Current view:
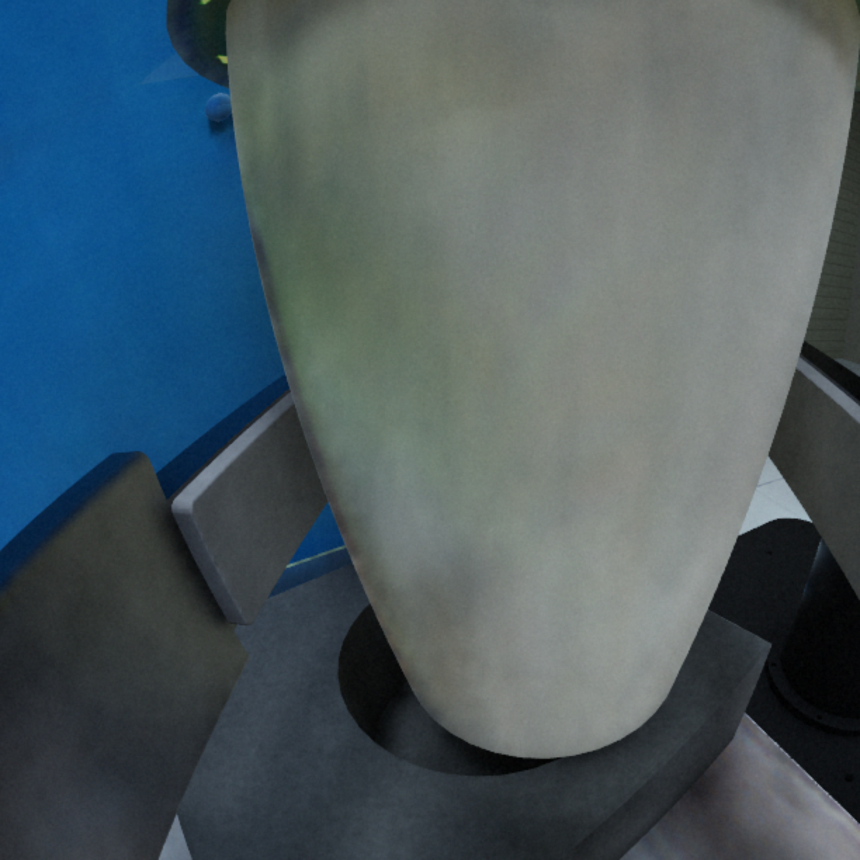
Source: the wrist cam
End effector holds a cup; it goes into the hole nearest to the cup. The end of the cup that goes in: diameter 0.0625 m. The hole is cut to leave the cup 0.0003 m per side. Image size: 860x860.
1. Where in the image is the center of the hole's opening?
[483, 646]
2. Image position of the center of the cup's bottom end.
[541, 648]
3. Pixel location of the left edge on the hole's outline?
[340, 648]
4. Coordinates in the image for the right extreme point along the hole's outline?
[630, 635]
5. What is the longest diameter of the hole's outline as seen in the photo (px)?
297 px
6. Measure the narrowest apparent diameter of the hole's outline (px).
215 px
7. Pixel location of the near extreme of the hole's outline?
[486, 776]
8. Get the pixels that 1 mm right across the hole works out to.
4.7
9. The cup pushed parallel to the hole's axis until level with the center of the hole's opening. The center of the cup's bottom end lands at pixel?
[541, 658]
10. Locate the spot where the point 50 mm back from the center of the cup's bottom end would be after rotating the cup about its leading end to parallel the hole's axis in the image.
[539, 410]
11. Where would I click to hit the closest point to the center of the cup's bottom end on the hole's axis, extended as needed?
[482, 636]
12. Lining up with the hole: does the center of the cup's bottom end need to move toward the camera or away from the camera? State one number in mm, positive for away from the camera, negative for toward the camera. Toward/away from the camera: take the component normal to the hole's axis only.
4.4
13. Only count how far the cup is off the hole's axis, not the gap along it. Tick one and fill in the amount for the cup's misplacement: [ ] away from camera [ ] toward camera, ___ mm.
Toward camera, 4.4 mm
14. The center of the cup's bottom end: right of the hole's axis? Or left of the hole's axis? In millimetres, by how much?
Right, 11.8 mm
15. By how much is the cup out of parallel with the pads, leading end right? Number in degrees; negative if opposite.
-3
